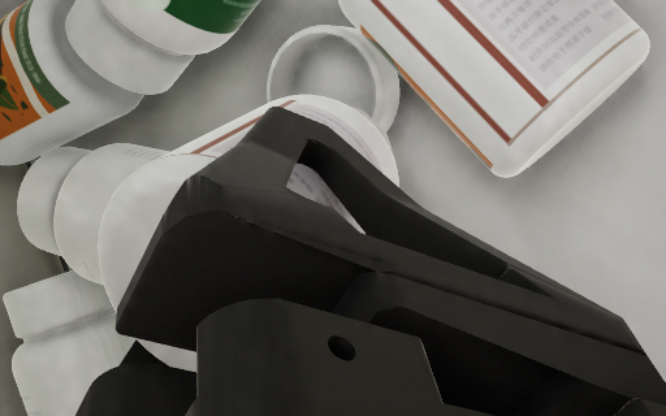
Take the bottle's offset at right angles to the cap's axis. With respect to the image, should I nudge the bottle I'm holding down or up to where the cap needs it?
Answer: up
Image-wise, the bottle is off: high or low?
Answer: Low
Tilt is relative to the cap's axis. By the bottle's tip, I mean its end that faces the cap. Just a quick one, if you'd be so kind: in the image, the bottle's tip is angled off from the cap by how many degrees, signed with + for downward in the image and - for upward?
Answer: -9°
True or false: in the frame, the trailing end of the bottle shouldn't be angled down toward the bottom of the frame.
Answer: True
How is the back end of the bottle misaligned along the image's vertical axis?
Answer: Tilted down
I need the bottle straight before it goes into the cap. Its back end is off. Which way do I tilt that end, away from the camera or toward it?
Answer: Away from the camera.
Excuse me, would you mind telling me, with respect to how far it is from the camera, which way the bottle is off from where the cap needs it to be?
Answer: Too near the camera
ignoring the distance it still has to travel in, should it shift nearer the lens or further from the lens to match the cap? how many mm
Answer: further from the lens, 6.2 mm
